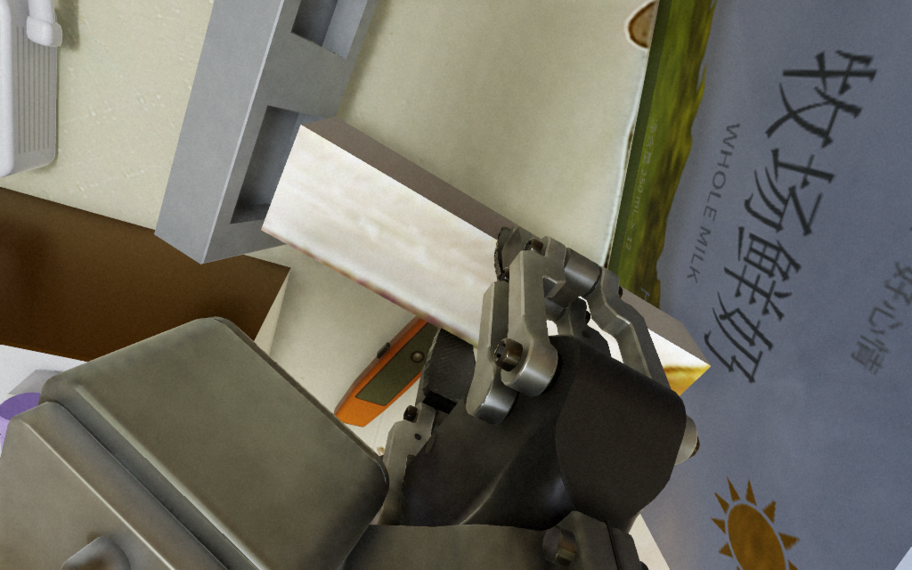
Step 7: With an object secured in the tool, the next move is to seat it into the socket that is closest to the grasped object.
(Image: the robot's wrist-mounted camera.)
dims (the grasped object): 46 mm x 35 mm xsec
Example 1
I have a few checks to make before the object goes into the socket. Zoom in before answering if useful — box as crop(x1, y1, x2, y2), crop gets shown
crop(160, 0, 590, 430)
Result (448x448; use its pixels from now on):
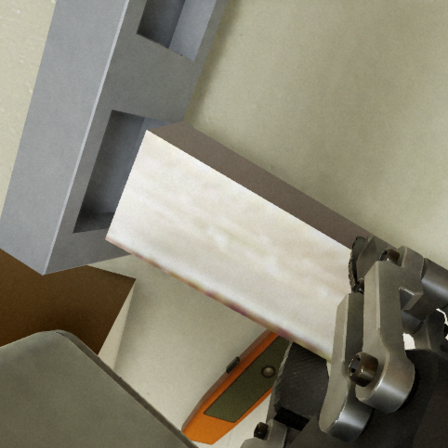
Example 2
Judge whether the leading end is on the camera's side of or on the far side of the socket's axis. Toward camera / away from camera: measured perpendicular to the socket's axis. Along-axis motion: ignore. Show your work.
Leading end at (145, 178), socket at (124, 175)
Gap along the axis ≈ 9.4 mm
Pushed straight in, it lands at (126, 167)
Its miss has a component of 2.5 px towards the camera
Scale that way ≈ 1.48 px/mm
Offset = 2.5 / 1.48 = 1.7 mm
Final answer: camera's side
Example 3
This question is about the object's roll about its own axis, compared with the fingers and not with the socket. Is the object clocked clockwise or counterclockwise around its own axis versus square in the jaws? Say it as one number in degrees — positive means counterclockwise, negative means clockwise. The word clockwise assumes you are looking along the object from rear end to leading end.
-1
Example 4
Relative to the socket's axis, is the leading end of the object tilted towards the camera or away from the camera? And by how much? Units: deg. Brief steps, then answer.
If it were straight, the object would be seen about 60° from end-on
It's seen about 74° from end-on
Its rear end leans 74 - 60 = 14° away from the camera, so its leading end points towards the camera
Final answer: 14° towards
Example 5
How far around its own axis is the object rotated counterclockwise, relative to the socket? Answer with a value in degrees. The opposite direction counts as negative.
6
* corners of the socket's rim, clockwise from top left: (111, 109), (171, 122), (134, 224), (72, 233)
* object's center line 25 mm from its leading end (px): (201, 210)
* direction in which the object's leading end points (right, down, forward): [-0.86, -0.49, -0.12]
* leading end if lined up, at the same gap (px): (143, 186)
